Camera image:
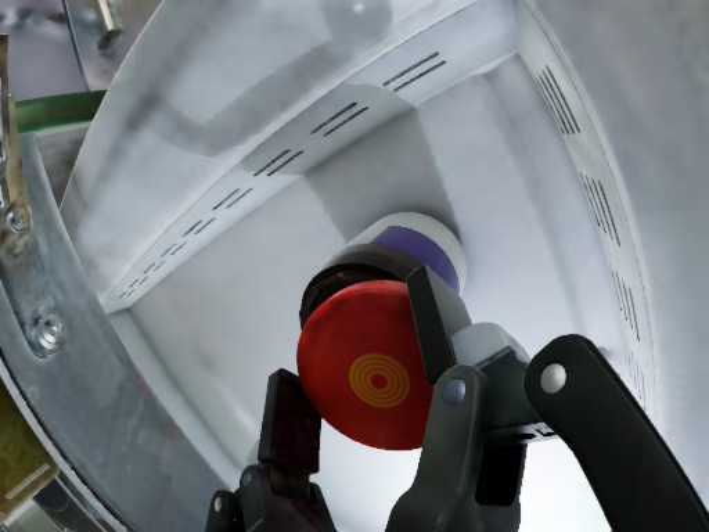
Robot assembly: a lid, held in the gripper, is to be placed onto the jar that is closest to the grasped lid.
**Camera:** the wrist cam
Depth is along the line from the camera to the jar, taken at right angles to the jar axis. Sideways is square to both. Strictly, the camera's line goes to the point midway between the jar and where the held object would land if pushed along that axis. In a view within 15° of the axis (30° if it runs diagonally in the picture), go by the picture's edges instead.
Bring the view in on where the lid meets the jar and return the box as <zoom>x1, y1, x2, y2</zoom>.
<zoom>240, 132, 640, 532</zoom>
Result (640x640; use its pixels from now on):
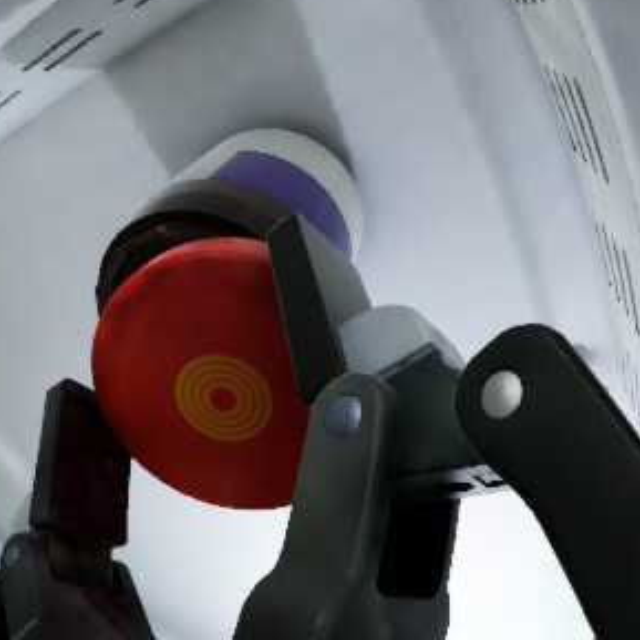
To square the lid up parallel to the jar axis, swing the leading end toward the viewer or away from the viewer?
Toward
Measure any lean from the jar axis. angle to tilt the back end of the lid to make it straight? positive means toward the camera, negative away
-10°
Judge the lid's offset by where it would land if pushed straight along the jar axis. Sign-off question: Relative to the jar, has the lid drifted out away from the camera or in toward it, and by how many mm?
In toward the camera, 12.1 mm
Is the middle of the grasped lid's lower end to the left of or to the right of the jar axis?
Right
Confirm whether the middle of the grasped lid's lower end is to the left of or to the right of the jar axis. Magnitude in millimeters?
Right, 15.5 mm
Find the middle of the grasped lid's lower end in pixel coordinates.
(237, 375)
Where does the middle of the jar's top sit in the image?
(187, 334)
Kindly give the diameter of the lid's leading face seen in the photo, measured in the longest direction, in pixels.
280 px
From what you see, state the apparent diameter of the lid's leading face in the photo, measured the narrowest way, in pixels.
240 px
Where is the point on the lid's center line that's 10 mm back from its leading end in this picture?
(224, 397)
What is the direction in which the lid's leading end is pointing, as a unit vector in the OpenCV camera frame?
[0.36, -0.21, 0.91]
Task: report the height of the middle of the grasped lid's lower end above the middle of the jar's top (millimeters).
15.9 mm
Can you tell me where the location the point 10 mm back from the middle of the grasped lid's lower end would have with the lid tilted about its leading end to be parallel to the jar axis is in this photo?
(221, 402)
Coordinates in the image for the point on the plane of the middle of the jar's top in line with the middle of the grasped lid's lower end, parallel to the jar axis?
(258, 336)
